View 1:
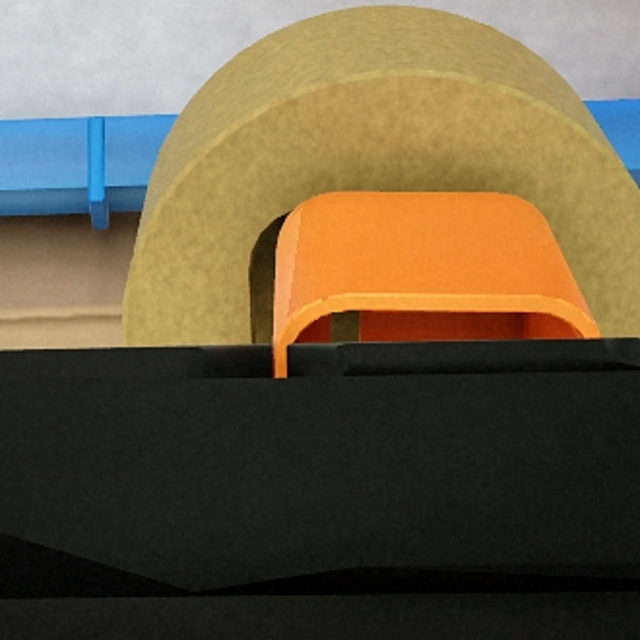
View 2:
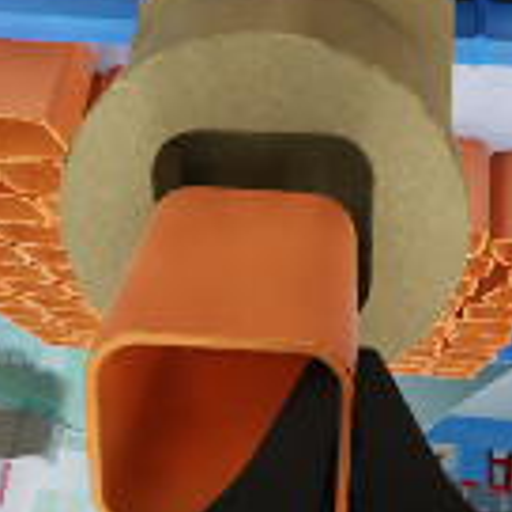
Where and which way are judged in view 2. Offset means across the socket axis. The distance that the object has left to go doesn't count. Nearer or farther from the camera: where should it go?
nearer
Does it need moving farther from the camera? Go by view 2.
No.
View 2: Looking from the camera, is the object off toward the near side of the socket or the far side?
Far side
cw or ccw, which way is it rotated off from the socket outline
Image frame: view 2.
cw
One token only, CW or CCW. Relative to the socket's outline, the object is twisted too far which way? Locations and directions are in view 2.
CW
